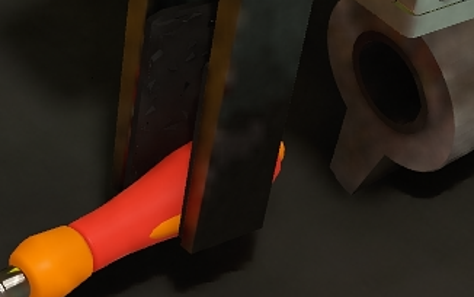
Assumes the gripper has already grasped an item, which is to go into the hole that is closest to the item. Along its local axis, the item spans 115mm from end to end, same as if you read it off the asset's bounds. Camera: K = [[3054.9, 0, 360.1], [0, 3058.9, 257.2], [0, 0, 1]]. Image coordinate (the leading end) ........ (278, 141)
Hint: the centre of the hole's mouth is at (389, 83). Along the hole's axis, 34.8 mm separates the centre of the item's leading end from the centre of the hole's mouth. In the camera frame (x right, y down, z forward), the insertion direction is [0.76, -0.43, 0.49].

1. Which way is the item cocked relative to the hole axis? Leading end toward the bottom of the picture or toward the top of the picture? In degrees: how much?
0°
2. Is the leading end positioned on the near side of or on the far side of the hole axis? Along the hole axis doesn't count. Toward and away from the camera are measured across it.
far side
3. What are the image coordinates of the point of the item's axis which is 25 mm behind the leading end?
(201, 183)
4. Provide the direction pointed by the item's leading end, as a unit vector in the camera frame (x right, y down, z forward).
[0.76, -0.44, 0.48]
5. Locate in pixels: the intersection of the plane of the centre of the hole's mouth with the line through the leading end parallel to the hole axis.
(381, 86)
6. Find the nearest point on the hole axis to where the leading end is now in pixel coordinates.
(286, 139)
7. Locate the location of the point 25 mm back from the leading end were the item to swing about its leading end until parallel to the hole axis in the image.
(201, 183)
